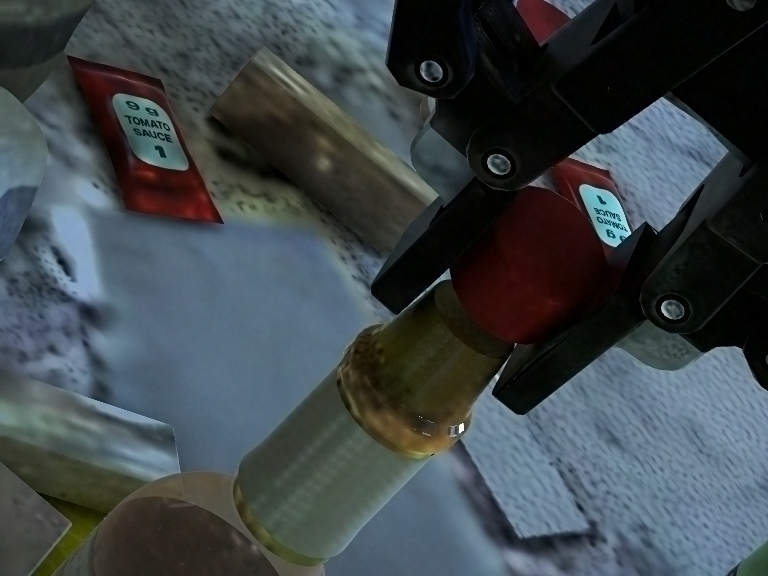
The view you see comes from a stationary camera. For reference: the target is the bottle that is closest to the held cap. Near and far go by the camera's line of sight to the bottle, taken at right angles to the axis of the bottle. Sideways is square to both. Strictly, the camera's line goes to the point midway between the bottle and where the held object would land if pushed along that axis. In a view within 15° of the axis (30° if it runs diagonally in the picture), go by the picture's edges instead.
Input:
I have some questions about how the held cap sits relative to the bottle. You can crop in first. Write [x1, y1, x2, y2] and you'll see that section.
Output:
[390, 210, 600, 420]
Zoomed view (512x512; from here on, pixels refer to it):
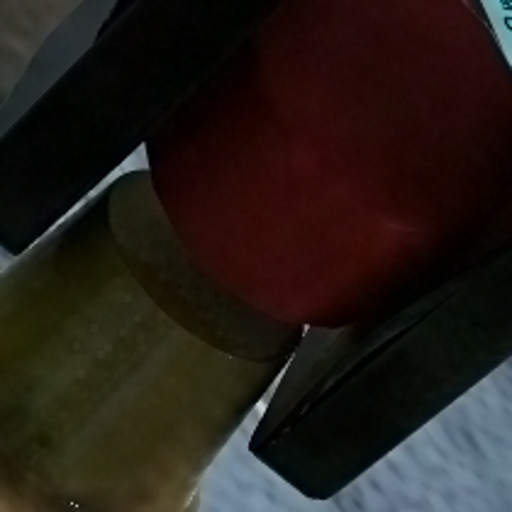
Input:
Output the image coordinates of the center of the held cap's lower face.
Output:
[281, 184]
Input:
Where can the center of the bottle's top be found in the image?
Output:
[206, 264]
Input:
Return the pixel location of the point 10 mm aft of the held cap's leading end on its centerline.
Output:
[358, 116]
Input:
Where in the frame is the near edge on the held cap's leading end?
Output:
[199, 265]
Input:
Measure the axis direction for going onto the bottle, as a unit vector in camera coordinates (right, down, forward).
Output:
[-0.59, 0.63, 0.51]
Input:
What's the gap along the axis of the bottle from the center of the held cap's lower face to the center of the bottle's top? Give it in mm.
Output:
8 mm
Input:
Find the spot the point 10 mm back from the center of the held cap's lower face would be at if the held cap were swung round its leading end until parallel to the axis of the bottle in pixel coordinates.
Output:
[367, 96]
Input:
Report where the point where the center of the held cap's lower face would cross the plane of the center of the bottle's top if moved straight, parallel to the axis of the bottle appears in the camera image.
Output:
[214, 253]
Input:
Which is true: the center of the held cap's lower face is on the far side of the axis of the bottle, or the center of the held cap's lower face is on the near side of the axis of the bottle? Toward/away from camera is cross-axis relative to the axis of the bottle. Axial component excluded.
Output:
far side
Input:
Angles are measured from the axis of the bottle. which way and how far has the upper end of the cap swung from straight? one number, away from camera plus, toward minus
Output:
-15°
